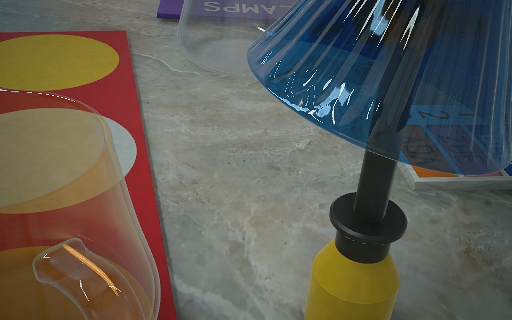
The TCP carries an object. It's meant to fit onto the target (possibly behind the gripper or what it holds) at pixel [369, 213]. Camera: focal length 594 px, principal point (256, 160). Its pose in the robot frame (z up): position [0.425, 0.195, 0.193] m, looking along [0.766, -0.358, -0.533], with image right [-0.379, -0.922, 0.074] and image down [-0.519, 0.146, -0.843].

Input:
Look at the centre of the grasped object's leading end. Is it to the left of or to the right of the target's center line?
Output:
Left
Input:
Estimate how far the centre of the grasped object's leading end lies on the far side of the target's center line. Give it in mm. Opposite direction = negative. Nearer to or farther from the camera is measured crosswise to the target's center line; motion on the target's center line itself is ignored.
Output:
9.2
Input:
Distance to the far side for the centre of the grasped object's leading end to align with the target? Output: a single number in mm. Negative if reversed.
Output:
-9.2
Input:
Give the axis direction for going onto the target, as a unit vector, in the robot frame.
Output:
[0.00, 0.00, -1.00]
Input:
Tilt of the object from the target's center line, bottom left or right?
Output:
Left
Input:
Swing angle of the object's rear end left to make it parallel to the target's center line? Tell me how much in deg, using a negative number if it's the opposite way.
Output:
12
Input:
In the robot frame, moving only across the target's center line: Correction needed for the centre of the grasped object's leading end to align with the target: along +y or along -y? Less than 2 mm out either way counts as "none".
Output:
none
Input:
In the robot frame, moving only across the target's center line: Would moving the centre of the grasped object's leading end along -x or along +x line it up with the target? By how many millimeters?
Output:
-x, 10.7 mm
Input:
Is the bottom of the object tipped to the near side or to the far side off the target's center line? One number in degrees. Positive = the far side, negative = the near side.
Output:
-7
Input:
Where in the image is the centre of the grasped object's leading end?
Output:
(377, 97)
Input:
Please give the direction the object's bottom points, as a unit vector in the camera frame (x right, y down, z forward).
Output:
[-0.31, 0.83, 0.46]
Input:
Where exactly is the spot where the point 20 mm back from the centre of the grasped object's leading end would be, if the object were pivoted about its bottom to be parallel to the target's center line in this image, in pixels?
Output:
(388, 43)
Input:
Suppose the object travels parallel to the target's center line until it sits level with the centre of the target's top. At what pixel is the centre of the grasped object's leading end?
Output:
(357, 196)
